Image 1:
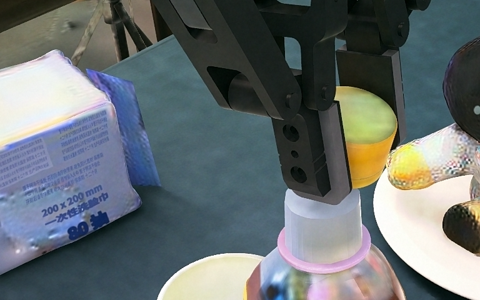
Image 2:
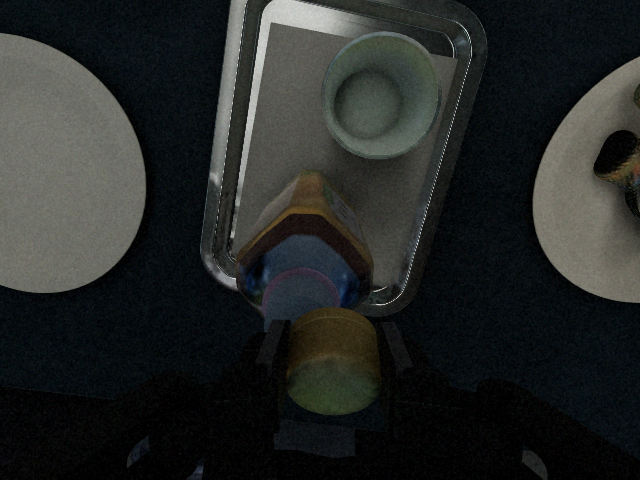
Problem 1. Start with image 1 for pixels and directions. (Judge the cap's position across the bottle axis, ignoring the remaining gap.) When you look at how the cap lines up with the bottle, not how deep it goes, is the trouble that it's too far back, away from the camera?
Yes

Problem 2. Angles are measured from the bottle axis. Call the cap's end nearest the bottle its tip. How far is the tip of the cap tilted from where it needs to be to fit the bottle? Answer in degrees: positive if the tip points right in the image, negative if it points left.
-13.9°

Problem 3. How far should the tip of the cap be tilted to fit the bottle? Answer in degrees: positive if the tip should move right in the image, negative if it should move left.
+13.9°

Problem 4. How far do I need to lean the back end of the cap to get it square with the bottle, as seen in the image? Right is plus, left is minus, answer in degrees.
-13.9°

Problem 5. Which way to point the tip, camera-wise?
Toward the camera.

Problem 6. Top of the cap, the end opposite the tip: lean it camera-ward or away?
Away

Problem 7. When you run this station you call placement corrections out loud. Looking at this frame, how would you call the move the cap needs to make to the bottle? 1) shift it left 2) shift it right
1
